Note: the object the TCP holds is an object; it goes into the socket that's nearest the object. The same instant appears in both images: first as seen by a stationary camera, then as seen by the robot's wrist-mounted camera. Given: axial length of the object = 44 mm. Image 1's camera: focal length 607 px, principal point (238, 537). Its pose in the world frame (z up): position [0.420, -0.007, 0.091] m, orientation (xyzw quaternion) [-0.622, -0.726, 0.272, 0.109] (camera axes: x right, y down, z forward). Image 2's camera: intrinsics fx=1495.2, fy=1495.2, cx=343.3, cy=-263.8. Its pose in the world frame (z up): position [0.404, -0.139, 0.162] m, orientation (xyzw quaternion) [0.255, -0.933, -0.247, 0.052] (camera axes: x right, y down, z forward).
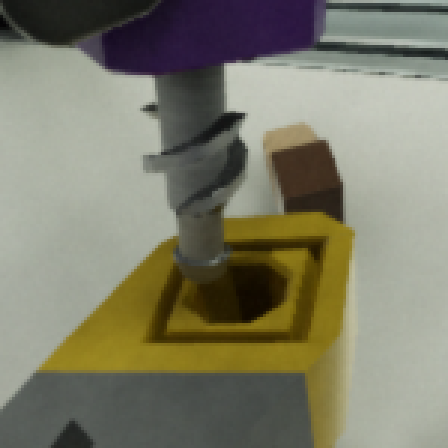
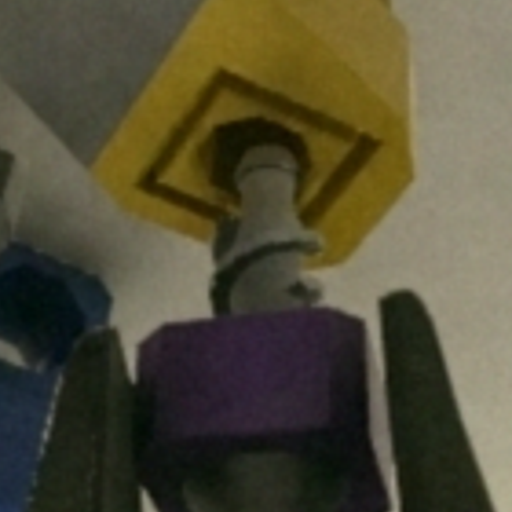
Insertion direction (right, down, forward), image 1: [0.18, 0.53, 0.83]
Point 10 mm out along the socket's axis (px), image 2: (246, 237)
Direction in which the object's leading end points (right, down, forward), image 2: [-0.03, -0.64, 0.77]
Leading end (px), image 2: (268, 157)
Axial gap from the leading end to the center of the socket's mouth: 2 mm
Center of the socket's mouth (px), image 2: (254, 164)
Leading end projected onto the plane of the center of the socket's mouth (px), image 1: (208, 290)
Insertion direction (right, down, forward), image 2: [0.03, -0.49, 0.87]
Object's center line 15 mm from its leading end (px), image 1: (194, 135)
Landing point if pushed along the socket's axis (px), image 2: (269, 141)
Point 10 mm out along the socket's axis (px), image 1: (221, 210)
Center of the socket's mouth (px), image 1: (238, 288)
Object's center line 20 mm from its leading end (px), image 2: (266, 336)

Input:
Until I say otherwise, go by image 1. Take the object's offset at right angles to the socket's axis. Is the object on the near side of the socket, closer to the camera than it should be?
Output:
No

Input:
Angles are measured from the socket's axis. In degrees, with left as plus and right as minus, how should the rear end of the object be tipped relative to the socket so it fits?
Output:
+10°

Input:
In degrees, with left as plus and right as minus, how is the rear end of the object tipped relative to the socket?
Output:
-10°

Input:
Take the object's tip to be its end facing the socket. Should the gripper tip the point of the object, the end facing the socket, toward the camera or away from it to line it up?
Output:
Away from it

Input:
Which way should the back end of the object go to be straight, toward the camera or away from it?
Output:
Toward the camera, by 5°.
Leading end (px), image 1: (203, 273)
